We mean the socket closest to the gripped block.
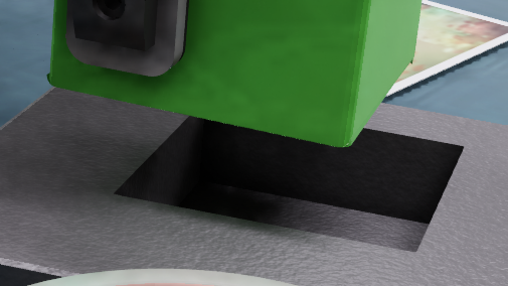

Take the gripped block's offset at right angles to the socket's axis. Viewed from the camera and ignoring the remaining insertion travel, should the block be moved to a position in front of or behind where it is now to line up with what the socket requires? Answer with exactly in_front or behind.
behind
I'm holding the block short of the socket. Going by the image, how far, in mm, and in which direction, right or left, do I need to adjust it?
14.7 mm, right
